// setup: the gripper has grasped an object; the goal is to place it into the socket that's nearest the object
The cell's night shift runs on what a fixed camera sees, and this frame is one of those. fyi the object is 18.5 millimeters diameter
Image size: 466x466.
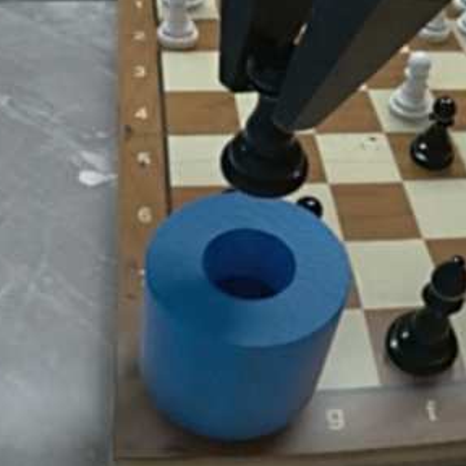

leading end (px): [263, 170]
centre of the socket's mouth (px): [249, 262]
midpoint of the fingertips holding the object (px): [272, 111]
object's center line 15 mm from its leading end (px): [272, 112]
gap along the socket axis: 24.7 mm
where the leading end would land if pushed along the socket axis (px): [250, 252]

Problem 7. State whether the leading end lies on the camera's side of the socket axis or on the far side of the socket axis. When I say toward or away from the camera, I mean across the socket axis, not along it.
far side

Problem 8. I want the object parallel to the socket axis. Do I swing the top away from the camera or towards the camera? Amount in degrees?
0.1° away

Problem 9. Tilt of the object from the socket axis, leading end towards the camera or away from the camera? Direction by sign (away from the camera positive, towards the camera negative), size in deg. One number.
0.1
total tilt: 0.3°
